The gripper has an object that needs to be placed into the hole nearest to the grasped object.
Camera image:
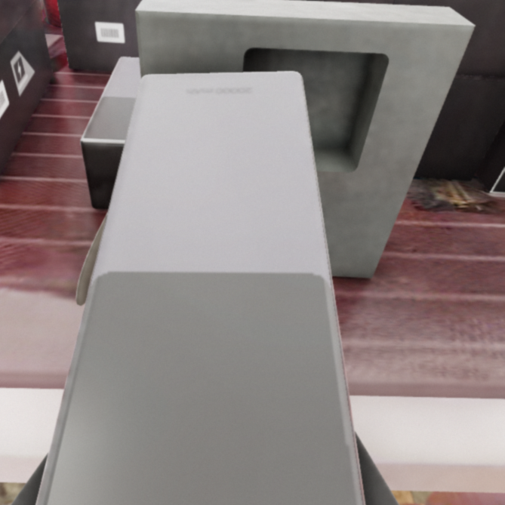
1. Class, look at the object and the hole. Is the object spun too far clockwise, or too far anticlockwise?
anticlockwise
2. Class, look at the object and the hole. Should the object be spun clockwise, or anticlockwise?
clockwise
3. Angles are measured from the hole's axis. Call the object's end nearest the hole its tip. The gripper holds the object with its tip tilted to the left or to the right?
The tip is tilted to the right.
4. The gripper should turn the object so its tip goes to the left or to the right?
So the tip goes to the left.
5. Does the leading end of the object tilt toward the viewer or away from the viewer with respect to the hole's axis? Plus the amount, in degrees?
Toward, 12 degrees
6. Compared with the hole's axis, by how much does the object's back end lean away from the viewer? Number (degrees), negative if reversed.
+12
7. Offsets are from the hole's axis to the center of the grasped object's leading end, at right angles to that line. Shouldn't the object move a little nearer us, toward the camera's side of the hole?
No
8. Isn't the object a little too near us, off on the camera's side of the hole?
Yes
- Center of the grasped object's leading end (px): (223, 130)
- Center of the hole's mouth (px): (305, 116)
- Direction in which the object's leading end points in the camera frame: [0.04, -0.80, 0.60]
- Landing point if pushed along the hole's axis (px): (224, 106)
